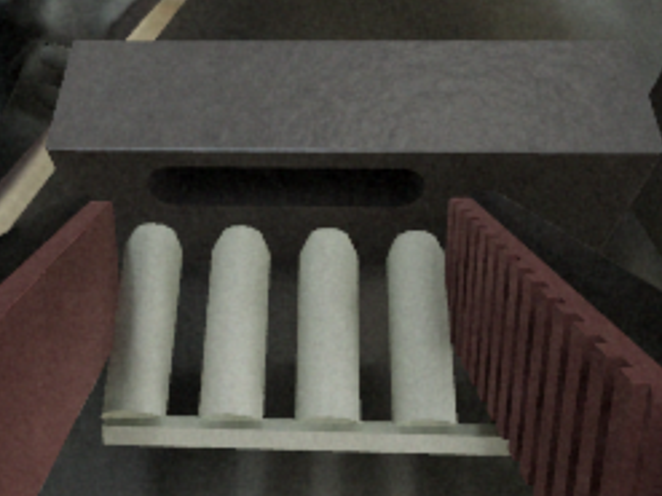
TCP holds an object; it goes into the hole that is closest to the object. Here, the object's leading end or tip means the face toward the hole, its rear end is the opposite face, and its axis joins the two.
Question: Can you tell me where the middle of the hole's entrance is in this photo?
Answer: (285, 187)

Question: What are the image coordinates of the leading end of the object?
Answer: (285, 236)

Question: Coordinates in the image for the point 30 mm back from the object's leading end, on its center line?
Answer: (278, 437)

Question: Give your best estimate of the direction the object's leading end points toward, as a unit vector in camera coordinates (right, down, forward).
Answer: [0.03, -0.90, 0.43]

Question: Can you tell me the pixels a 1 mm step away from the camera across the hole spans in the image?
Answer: 3.4

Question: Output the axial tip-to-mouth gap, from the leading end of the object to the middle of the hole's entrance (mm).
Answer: 20.0 mm

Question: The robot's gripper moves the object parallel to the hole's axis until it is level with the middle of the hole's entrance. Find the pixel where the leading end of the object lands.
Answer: (288, 135)

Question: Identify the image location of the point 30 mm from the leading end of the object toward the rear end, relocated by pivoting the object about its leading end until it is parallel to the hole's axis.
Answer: (278, 430)

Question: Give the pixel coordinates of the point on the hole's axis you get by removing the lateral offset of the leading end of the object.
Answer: (281, 283)

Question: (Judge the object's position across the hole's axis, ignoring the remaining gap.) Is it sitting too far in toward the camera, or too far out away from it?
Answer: Too far in toward the camera

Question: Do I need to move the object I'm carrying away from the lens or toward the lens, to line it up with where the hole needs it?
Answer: I need to move it away from the lens.

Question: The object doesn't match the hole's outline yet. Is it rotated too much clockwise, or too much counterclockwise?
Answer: It's rotated too much clockwise.

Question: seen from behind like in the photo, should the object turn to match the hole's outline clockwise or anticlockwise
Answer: anticlockwise

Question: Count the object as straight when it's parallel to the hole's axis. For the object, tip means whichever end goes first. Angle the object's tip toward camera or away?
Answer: away

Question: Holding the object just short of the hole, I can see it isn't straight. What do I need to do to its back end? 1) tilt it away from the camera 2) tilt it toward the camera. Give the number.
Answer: 2
